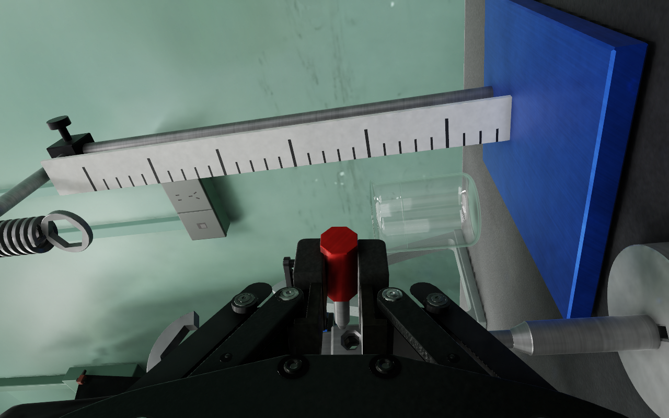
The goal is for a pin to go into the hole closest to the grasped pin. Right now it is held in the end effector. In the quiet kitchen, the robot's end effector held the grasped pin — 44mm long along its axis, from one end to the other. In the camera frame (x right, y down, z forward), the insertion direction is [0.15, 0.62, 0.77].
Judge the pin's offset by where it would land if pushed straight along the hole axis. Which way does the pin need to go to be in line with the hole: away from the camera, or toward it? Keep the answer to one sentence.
It needs to go toward the camera.
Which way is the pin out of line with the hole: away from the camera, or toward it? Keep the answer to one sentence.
It is out of line away from the camera.
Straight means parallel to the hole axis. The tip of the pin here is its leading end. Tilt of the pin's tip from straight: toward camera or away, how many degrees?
Toward, 5°
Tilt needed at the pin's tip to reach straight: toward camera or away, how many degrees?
Away, 5°
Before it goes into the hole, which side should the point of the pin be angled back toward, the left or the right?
It should be angled back toward the right.
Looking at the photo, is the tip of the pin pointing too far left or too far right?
It's pointing too far left.
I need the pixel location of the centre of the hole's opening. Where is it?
(351, 340)
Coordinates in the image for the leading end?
(342, 326)
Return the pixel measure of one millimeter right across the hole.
3.0
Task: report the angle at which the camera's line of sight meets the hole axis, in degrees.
23°
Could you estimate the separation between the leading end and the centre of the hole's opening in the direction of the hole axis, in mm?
3.3 mm
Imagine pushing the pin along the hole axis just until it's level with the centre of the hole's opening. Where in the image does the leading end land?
(343, 330)
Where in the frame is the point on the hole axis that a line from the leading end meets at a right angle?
(349, 336)
